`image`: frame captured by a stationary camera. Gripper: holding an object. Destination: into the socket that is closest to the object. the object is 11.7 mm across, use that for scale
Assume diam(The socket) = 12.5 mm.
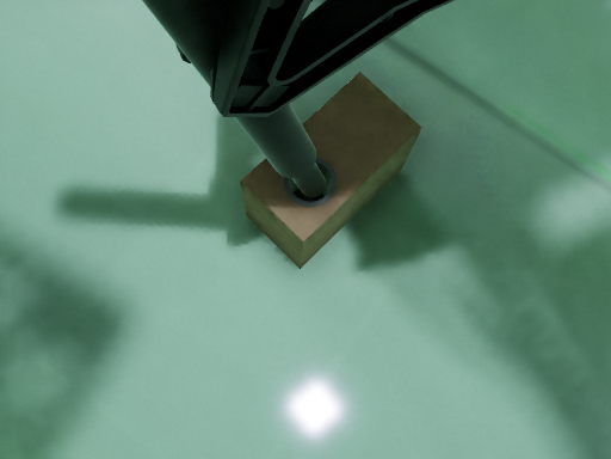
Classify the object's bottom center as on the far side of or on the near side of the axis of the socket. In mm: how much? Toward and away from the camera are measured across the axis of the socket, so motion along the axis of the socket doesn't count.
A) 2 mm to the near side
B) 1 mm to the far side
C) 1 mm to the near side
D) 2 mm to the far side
A
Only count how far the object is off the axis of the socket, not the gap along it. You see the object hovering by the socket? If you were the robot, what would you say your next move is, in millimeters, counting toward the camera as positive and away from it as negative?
-2 mm
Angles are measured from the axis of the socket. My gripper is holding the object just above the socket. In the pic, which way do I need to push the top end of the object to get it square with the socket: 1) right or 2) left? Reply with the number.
1
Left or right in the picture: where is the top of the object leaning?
Left
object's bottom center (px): (313, 185)
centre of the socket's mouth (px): (310, 181)
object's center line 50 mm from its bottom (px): (265, 113)
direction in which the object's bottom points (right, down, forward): [0.22, 0.25, 0.94]
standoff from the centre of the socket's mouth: 1 mm
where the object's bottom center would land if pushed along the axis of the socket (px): (313, 186)
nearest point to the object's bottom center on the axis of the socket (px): (310, 179)
